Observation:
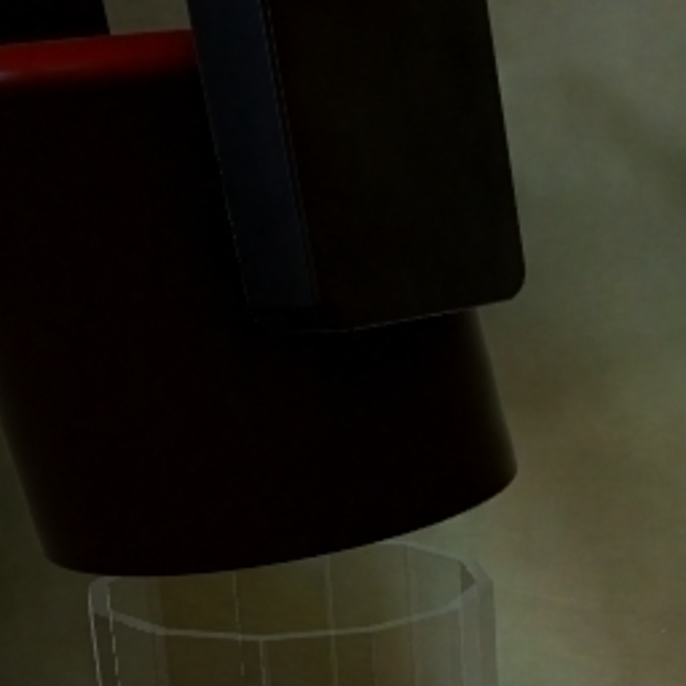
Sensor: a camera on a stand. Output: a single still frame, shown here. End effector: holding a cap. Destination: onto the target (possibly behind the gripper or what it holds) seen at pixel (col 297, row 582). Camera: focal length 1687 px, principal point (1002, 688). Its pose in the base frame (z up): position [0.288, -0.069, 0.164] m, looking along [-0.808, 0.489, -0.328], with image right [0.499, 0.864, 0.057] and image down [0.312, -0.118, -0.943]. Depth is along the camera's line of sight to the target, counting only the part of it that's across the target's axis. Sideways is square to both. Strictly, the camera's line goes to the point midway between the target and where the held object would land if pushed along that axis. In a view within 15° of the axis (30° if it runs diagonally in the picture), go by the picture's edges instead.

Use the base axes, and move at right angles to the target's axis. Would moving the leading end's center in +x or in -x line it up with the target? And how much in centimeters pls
-x, 0.03 cm
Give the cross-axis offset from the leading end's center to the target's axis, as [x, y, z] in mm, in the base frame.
[-0.3, 0.1, 0.0]
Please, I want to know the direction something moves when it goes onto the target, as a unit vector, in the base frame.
[0.00, 0.00, -1.00]
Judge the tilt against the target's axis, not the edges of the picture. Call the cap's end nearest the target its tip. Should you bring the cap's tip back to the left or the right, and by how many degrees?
The left, 9°
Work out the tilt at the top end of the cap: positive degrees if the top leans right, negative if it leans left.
-9°
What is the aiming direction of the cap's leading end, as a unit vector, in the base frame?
[0.02, 0.15, -0.99]
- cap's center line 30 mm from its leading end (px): (199, 142)
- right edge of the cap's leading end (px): (518, 465)
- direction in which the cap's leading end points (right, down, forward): [0.08, 0.92, 0.38]
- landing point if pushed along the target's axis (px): (297, 583)
